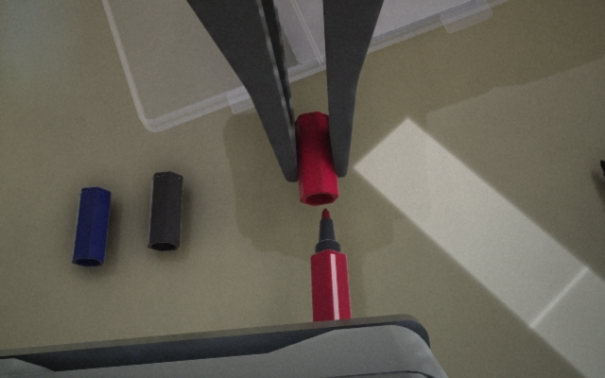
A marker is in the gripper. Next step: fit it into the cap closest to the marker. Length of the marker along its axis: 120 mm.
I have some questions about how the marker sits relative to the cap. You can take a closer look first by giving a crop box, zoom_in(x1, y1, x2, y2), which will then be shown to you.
zoom_in(260, 180, 410, 330)
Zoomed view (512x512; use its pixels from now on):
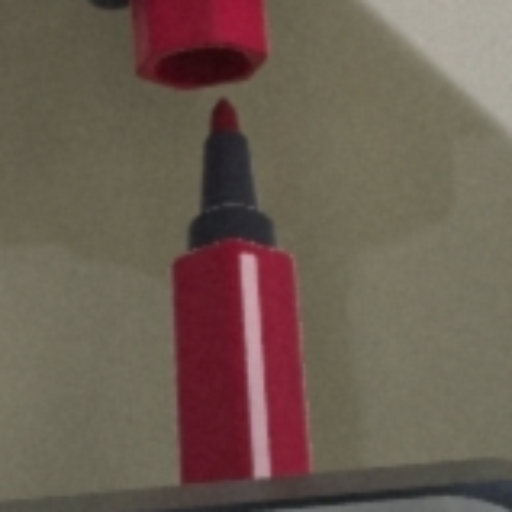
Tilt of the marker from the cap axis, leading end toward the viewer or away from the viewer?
away
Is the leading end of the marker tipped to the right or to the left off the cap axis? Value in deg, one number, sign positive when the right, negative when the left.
1
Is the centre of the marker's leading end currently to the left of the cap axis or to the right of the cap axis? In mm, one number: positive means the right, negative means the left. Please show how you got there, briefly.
Leading end at (223, 98), cap at (202, 67)
Gap along the axis ≈ 3.0 mm
Pushed straight in, it lands at (220, 65)
Its miss has a component of 17.9 px to the right
Scale that way ≈ 11.76 px/mm
Offset = 17.9 / 11.76 = 1.5 mm
Final answer: 1.5
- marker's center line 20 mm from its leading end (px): (235, 300)
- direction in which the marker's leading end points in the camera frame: [-0.03, -0.79, 0.62]
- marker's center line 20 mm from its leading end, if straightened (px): (242, 327)
